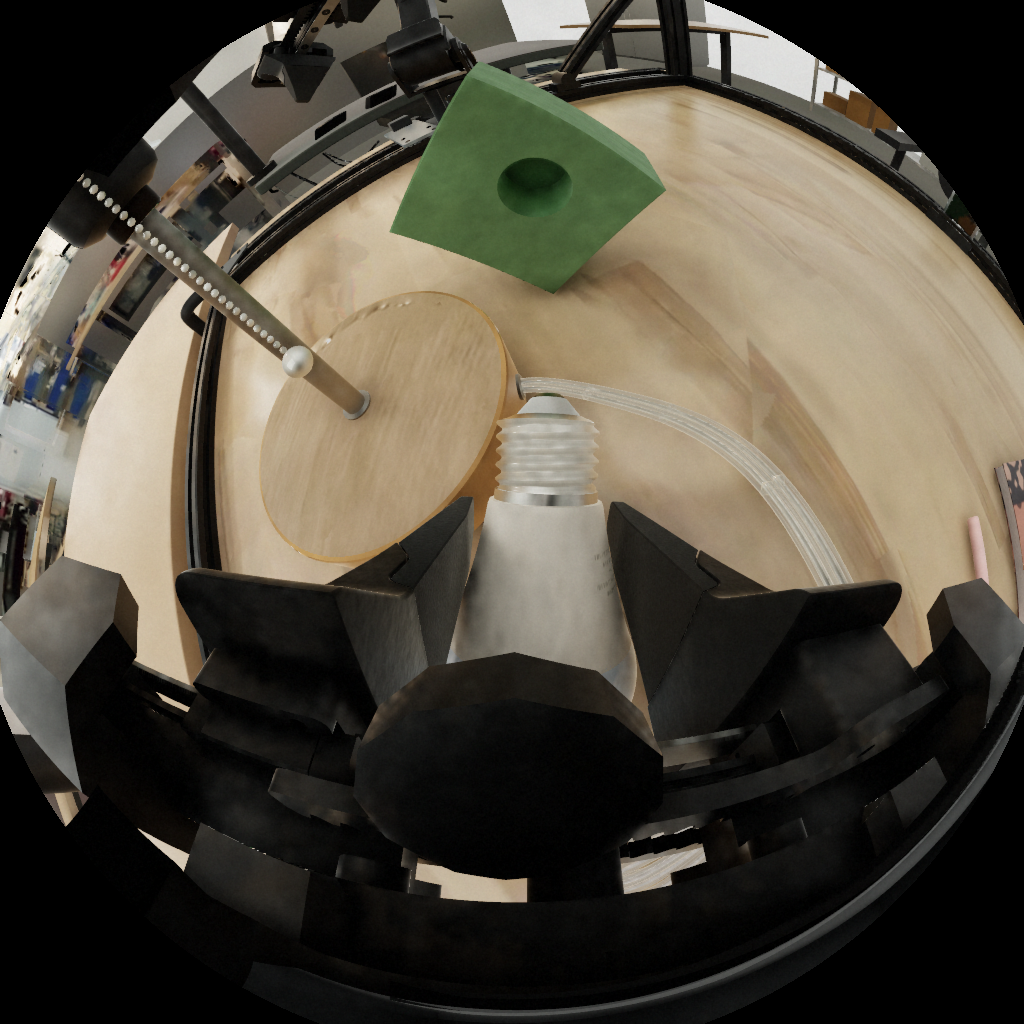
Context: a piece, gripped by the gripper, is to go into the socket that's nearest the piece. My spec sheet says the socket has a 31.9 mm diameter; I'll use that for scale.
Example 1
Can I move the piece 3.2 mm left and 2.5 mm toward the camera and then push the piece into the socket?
Not yet. Tilt the piece's back end 23° toward the camera, pivoting on its leading end. Then make that move, and guide it straight in.
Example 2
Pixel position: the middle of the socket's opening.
(535, 188)
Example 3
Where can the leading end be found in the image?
(549, 393)
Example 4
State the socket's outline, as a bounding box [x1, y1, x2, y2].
[497, 157, 572, 217]
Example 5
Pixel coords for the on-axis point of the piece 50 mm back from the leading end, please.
(542, 581)
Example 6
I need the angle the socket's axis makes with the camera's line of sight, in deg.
27°
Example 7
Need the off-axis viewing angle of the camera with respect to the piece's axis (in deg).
81°
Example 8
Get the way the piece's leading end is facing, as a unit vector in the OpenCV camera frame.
[0.03, -0.99, -0.16]
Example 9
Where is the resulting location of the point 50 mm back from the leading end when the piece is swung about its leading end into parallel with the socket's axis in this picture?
(547, 594)
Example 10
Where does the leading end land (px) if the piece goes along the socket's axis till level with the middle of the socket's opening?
(542, 193)
